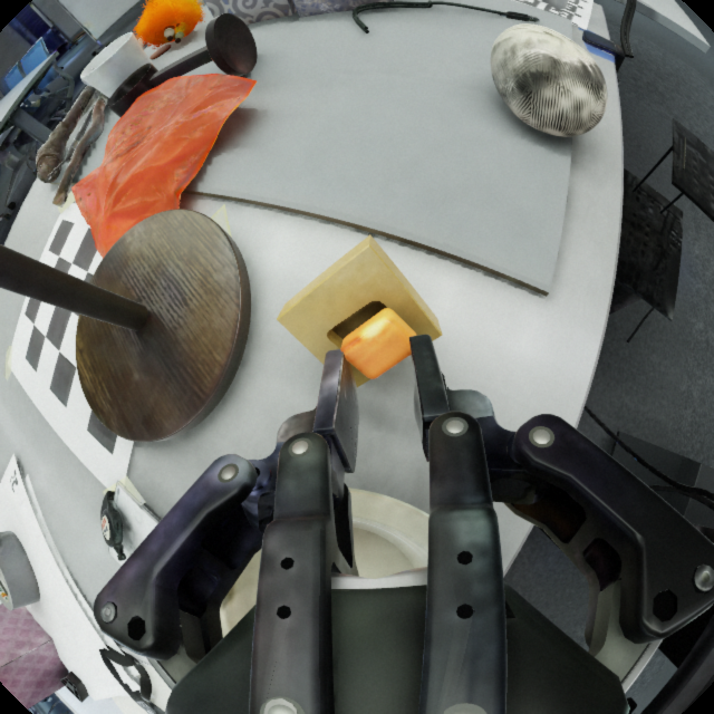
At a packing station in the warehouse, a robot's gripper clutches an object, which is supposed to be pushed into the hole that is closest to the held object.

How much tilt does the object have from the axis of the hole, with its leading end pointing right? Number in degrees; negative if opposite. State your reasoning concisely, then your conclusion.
Leading end at [378, 336]
10 mm back along its center line: [380, 347]
If it were straight, that would be at [378, 351]
The difference has a component of 1.4 px right
At about 3.02 px/mm, that's 1.4 / 3.02 = 0.5 mm
Its tail end leans asin(0.5 / 10) = 3° that way, so its leading end points left
So: -3

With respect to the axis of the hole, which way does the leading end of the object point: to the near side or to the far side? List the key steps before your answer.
If it were straight, the object would be seen about 31° from end-on
It's seen about 22° from end-on
Its tail end leans 31 - 22 = 9° to the near side, so its leading end points to the far side
So: Far side

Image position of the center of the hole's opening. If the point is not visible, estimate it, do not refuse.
[368, 333]

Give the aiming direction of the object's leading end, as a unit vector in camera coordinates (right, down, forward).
[0.01, -0.43, 0.90]

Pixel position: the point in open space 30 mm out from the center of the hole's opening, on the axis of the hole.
[364, 385]

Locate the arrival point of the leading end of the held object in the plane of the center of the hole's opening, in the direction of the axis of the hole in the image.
[379, 331]
